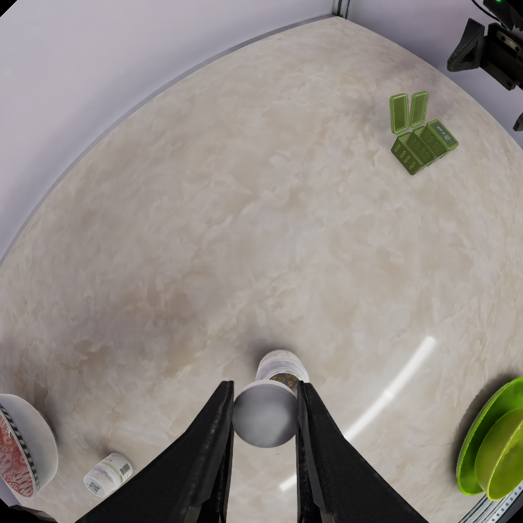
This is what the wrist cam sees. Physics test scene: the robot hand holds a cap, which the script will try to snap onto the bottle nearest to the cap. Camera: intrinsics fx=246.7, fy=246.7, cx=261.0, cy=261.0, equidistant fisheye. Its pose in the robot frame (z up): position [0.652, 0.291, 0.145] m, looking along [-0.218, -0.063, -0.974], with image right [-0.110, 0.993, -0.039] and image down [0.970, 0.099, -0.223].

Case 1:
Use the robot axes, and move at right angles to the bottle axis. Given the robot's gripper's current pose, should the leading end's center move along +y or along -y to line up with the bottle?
+y
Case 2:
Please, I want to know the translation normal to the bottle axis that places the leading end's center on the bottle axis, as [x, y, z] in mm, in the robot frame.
[-0.9, 8.8, 0.0]
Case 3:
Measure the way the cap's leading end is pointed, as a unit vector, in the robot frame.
[0.12, 0.01, -0.99]
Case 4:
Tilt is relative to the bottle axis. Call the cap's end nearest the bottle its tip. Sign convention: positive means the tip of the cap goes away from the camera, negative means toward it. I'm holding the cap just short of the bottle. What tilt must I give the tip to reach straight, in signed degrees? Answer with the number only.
-7
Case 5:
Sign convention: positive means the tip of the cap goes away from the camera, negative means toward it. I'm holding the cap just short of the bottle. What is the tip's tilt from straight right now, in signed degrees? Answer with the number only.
7
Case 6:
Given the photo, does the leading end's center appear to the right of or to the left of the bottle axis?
left
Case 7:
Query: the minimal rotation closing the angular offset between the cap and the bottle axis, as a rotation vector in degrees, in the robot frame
[0, 7, 0]
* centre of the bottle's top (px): (283,391)
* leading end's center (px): (266,409)
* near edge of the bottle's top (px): (282,370)
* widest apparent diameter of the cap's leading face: 65 px
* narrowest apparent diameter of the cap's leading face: 59 px
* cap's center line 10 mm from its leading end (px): (266,415)
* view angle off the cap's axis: 14°
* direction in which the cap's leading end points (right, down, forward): [0.03, 0.34, 0.94]
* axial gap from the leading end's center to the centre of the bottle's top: 29.8 mm
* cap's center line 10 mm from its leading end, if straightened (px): (266,418)
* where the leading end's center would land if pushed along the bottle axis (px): (267,391)
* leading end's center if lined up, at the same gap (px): (286,409)
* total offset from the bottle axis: 8.9 mm
